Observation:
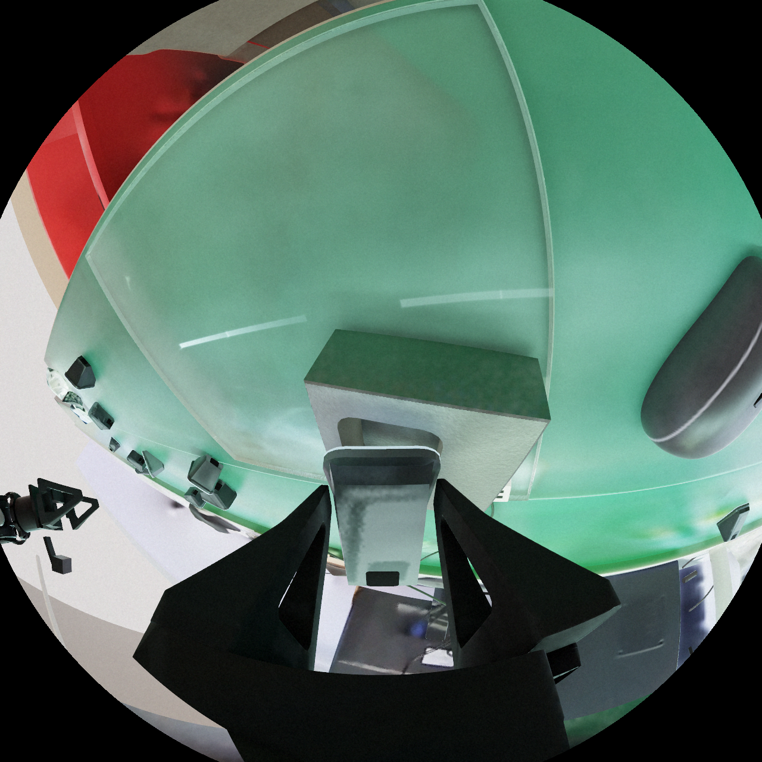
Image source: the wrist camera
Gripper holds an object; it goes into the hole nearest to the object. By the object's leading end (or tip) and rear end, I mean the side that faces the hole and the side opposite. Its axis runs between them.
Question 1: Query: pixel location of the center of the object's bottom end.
(382, 485)
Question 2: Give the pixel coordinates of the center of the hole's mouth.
(388, 467)
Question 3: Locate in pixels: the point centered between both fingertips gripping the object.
(382, 494)
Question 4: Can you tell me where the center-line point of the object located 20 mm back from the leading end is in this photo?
(382, 526)
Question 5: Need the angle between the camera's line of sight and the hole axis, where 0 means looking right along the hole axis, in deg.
63°
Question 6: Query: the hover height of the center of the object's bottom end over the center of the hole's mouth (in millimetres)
11.4 mm
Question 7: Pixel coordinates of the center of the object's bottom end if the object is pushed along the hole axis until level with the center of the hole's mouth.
(388, 463)
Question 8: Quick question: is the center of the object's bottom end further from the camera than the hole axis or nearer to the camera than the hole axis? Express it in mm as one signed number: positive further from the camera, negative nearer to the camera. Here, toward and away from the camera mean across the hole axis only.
-3.3
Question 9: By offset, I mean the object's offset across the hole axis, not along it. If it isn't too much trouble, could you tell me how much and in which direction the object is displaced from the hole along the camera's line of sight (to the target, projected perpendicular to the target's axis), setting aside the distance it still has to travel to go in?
3.3 mm toward the camera
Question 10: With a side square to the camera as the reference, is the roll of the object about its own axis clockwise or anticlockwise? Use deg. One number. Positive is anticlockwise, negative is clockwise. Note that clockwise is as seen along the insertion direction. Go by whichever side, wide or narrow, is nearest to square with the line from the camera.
0
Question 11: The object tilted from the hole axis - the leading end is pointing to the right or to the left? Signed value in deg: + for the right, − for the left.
-14
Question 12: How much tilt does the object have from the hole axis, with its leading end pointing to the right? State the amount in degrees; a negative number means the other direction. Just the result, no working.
-14
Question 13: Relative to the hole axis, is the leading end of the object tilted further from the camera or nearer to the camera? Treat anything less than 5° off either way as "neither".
neither
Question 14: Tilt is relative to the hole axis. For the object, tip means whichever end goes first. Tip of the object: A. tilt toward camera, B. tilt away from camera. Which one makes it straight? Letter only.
A
